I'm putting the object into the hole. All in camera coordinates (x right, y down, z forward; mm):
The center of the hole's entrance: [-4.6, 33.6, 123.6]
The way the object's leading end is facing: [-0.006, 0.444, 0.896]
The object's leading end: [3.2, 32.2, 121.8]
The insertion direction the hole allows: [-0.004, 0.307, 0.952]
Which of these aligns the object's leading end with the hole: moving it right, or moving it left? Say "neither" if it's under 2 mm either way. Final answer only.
left
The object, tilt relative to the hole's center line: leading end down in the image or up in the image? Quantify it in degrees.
down, 8 deg
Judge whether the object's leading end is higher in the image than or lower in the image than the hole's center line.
higher
